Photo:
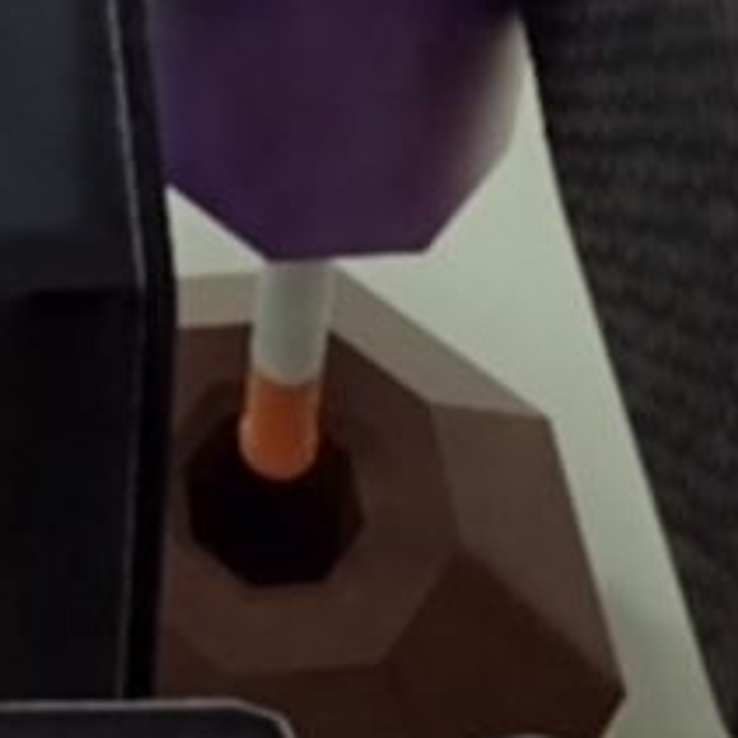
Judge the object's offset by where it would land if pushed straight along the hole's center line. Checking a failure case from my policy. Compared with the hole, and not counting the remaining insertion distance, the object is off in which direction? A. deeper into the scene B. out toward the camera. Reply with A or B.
B
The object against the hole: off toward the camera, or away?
toward the camera
